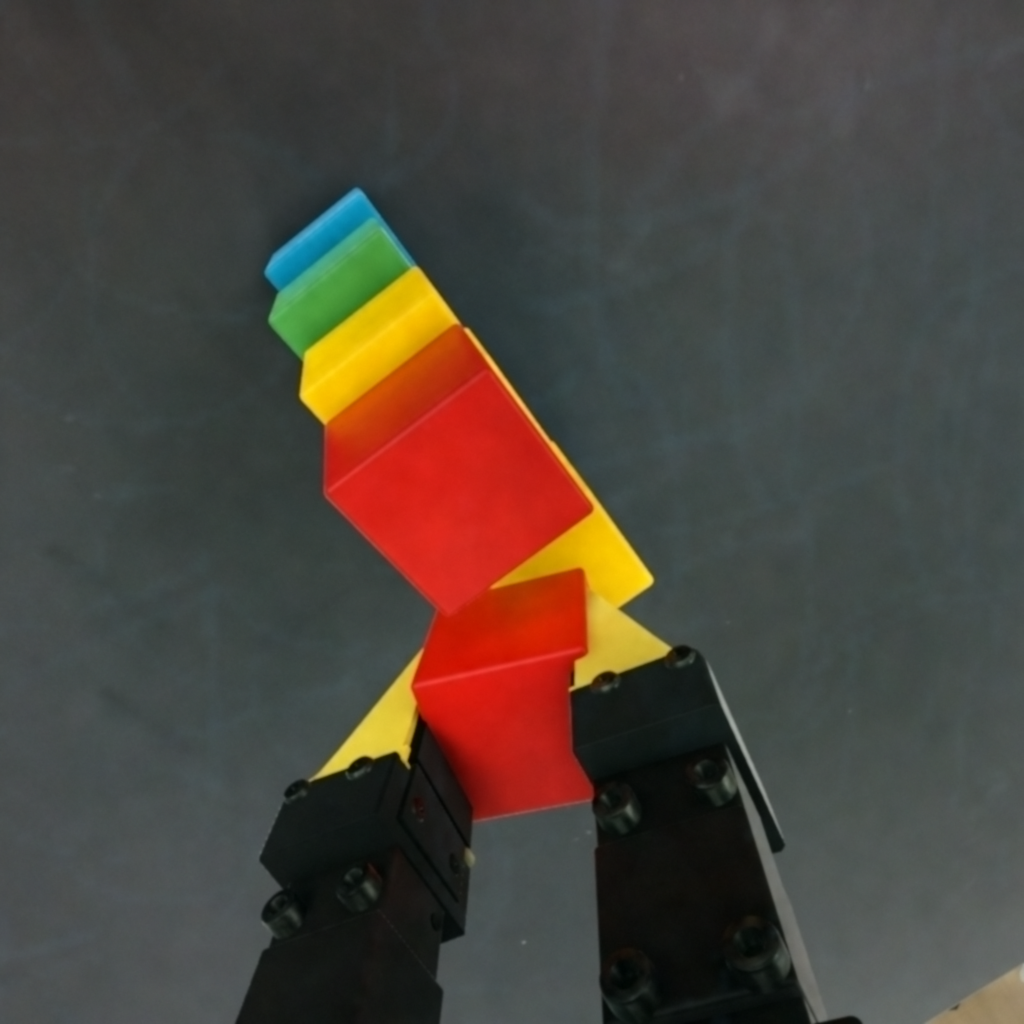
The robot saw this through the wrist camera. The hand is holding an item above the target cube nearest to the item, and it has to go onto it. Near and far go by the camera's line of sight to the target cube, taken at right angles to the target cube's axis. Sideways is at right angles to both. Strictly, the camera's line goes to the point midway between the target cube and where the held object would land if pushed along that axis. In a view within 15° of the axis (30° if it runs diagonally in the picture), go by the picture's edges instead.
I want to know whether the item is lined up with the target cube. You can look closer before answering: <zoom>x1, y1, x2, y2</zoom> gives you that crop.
<zoom>290, 400, 770, 880</zoom>
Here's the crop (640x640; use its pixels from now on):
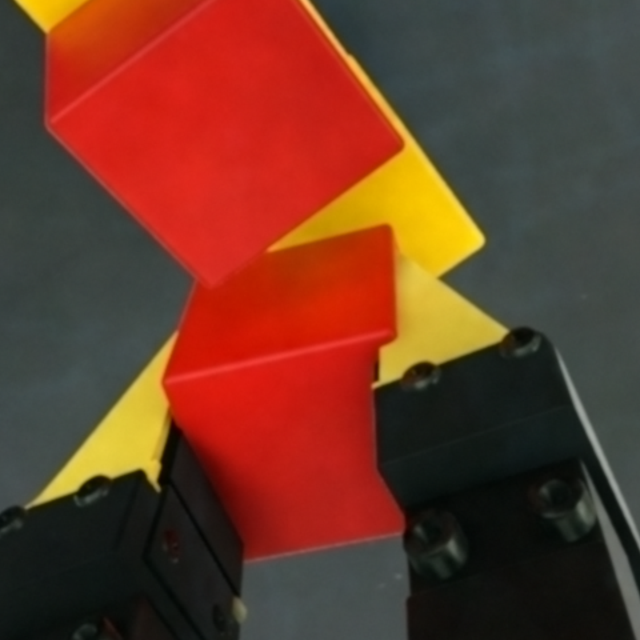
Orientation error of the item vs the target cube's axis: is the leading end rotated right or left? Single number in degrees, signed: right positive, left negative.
14
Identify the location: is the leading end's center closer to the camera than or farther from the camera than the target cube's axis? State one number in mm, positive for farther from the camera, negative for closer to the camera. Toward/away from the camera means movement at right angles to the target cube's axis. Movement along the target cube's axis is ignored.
3.1
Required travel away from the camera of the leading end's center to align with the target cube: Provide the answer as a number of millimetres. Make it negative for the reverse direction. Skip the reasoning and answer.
-3.1
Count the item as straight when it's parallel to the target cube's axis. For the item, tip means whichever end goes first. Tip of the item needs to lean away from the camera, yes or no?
No
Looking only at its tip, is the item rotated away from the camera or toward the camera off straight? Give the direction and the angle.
Away from the camera, 12°
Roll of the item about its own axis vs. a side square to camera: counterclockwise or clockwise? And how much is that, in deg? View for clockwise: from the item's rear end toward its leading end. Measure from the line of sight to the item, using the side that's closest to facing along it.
Counterclockwise, 22°
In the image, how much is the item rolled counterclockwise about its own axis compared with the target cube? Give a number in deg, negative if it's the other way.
-17
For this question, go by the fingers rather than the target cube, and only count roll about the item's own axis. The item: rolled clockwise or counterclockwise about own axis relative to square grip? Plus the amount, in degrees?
Clockwise, 8°
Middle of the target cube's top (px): (369, 239)
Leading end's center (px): (322, 327)
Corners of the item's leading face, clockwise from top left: (198, 265), (391, 218), (442, 387), (259, 425)
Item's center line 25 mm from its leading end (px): (311, 431)
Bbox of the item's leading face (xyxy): [198, 218, 442, 425]
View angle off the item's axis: 32°
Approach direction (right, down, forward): [-0.22, -0.44, 0.87]
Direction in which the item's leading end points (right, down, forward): [0.08, -0.36, 0.93]
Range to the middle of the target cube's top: 15.6 cm
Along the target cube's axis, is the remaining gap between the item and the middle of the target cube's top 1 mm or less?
No
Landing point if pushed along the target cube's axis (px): (305, 287)
